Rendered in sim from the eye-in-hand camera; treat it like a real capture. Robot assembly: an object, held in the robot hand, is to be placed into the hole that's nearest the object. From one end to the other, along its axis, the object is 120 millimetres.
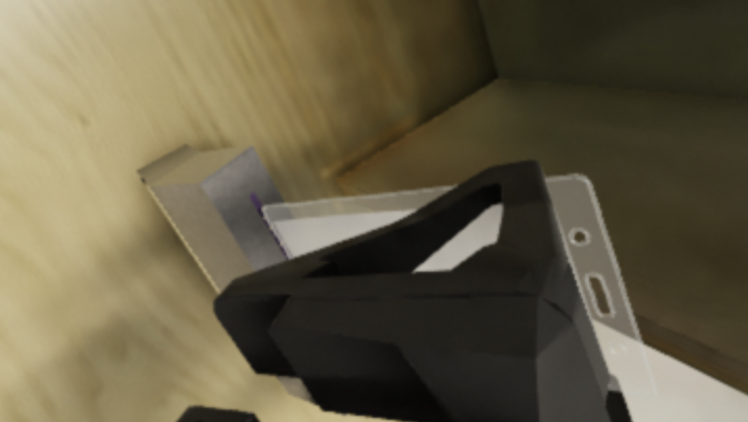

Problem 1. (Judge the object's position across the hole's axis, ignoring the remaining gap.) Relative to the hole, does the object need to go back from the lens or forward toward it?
Back from the lens, 4 mm.

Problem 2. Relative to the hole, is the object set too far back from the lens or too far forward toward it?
Too far forward toward the lens, 4 mm.

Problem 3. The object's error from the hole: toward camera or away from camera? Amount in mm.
Toward camera, 4 mm.

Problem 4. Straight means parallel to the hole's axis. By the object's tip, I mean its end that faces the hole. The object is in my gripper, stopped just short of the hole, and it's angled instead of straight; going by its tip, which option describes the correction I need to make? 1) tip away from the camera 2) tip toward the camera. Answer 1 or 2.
1

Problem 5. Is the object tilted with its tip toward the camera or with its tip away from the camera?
It's tilted 4° with its tip toward the camera.

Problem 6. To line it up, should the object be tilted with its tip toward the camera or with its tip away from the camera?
Tilt it 4° with its tip away from the camera.

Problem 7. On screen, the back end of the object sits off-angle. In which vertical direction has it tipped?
Up
